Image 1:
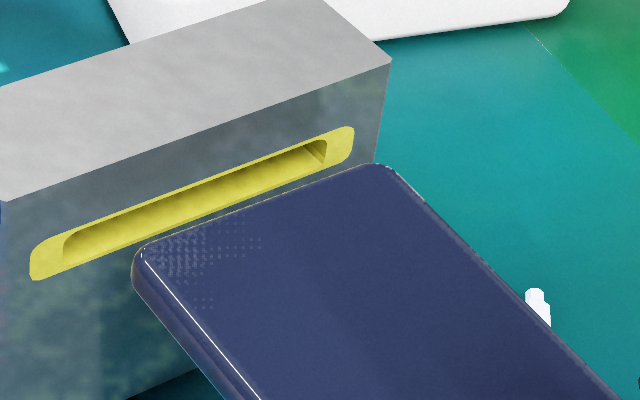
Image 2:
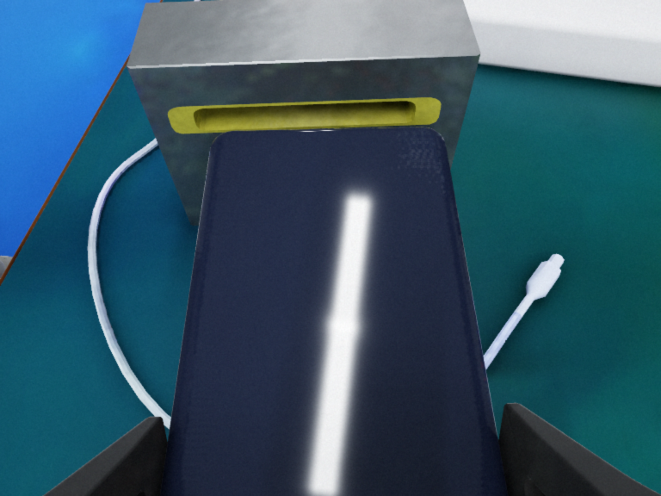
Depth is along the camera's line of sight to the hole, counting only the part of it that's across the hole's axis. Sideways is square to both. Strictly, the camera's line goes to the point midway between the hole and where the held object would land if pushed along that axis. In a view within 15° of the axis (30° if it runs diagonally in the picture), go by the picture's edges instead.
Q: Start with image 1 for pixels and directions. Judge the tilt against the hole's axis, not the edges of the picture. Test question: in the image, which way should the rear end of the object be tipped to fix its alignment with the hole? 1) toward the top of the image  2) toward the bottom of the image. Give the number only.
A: 1

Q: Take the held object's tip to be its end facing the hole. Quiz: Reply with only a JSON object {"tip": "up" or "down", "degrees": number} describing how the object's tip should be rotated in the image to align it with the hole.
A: {"tip": "down", "degrees": 2.7}

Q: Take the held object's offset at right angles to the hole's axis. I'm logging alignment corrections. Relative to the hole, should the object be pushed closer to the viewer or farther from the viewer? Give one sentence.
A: It should be pushed closer to the viewer.

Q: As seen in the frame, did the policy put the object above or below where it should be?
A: Above
